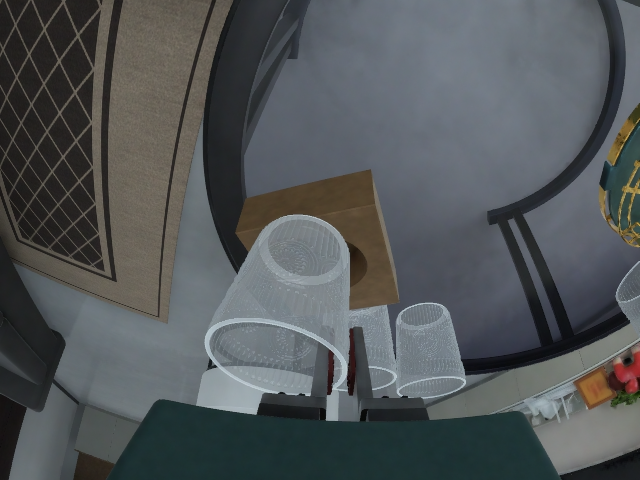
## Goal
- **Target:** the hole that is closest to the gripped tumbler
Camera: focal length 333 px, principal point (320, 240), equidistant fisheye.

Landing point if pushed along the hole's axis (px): (304, 244)
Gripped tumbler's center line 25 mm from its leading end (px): (297, 273)
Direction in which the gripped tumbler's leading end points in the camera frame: [0.13, -0.62, 0.78]
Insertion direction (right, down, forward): [0.04, -0.73, 0.68]

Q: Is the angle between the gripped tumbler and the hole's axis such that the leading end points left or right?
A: Right

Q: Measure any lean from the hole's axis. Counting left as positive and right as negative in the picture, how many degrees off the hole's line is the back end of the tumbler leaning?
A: 5.7°
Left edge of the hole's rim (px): (276, 264)
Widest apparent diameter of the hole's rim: 91 px
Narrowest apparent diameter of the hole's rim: 56 px
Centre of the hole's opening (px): (322, 267)

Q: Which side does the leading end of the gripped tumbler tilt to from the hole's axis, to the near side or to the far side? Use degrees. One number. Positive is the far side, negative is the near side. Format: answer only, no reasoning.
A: 8.5

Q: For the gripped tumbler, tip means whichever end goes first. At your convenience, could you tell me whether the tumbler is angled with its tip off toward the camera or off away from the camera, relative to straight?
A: Away

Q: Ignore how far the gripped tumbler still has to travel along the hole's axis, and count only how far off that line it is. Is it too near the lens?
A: Yes

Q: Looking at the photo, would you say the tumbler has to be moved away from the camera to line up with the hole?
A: Yes

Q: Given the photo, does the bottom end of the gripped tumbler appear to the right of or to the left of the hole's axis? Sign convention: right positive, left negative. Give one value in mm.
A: -14.9

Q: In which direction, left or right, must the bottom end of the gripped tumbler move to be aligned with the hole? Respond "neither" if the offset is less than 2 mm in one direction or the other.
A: Right
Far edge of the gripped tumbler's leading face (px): (301, 279)
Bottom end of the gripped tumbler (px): (303, 249)
